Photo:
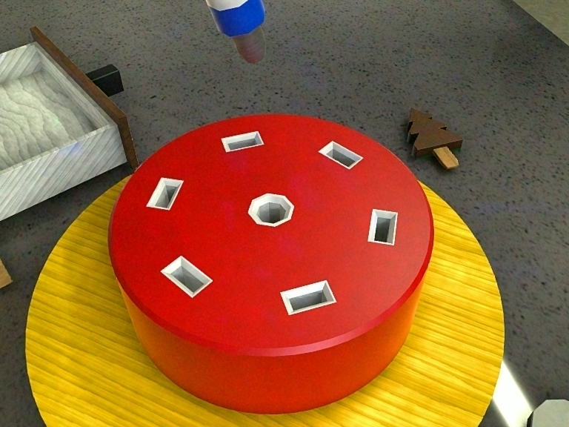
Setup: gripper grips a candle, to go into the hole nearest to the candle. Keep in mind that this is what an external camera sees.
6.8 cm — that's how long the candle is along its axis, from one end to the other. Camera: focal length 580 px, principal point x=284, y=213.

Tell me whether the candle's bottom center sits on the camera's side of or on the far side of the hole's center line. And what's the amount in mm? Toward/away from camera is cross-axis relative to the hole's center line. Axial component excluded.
7.9 mm to the far side
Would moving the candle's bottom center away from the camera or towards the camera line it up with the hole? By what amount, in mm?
7.9 mm towards
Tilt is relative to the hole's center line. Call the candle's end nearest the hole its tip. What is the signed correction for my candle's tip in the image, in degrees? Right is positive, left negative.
-15.3°
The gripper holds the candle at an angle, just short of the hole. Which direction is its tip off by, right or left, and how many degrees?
Right, 15.3 degrees
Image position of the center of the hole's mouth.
x=271, y=209
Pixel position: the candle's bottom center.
x=255, y=57
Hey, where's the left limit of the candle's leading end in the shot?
x=244, y=60
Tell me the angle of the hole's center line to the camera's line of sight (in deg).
43.8
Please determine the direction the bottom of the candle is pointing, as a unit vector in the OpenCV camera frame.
[0.27, 0.59, 0.76]
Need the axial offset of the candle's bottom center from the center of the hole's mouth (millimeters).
50.9
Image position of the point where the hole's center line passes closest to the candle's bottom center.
x=266, y=73
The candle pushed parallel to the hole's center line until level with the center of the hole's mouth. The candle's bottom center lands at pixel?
x=262, y=192
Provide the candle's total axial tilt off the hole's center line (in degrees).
15.9
